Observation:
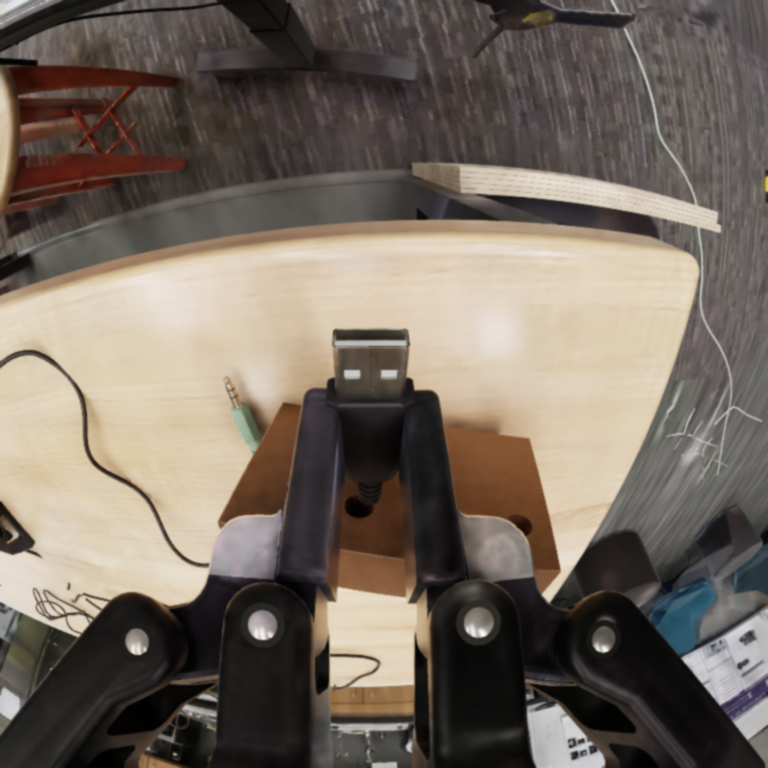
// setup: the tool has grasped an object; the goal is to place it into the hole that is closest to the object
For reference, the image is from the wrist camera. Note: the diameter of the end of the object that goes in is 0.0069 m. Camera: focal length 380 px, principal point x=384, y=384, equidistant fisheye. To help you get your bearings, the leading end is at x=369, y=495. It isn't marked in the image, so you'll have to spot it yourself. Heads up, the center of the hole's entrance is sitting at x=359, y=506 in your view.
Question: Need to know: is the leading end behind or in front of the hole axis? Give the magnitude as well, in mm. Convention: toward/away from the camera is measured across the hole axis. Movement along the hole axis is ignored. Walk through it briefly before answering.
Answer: Leading end at x=369, y=495, hole at x=359, y=506
Gap along the axis ≈ 12.6 mm
Pushed straight in, it lands at x=366, y=522
Its miss has a component of 14.9 px toward the viewer
Scale that way ≈ 2.55 px/mm
Offset = 14.9 / 2.55 = 5.8 mm
So: 5.8 mm in front
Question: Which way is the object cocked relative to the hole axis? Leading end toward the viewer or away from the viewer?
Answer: away
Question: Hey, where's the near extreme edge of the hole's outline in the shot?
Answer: x=357, y=518
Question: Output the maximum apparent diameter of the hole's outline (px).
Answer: 30
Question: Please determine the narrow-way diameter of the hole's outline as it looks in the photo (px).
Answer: 22
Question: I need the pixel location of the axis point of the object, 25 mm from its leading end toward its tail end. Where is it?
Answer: x=369, y=447
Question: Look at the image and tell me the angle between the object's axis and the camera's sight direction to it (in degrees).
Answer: 25
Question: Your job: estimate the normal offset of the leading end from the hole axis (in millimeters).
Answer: 6.5
